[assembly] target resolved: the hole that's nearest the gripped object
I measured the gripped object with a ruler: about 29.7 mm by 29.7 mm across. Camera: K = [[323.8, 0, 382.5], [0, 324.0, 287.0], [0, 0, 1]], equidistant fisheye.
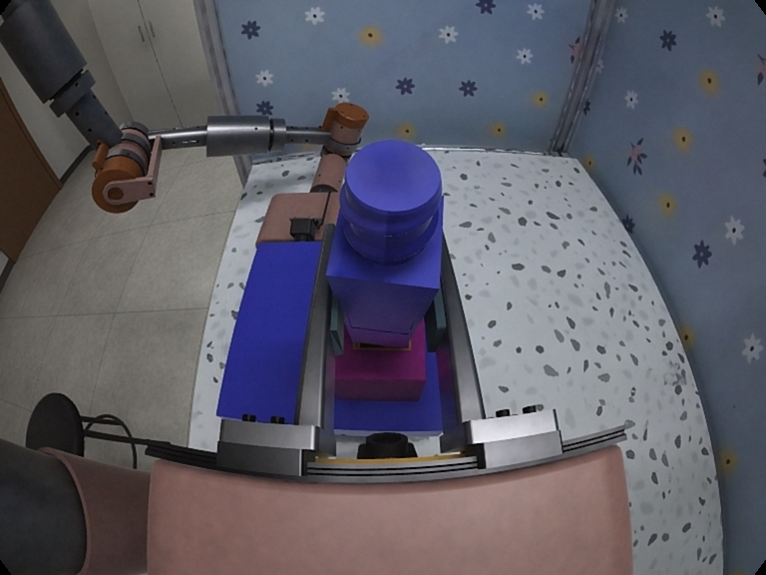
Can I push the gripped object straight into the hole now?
No. Swing the gripped object's top 14 degrees farther from the camera, pivoting on its lower end. Twist it 6 degrees counterclockwise, as seen from its top. Then push it straight in.
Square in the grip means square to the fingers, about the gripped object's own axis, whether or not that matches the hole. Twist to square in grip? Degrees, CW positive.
-8°
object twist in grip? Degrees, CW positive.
+8°
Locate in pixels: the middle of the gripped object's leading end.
(382, 319)
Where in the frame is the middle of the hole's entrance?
(382, 323)
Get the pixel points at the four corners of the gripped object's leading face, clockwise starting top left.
(359, 291), (410, 297), (405, 348), (352, 341)
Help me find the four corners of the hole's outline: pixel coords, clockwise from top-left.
(358, 301), (408, 301), (408, 348), (354, 347)
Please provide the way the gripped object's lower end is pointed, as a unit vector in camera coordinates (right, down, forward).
[-0.02, 0.33, 0.94]
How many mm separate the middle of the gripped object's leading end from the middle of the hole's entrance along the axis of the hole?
6.2 mm
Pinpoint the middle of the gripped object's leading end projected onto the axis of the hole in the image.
(382, 318)
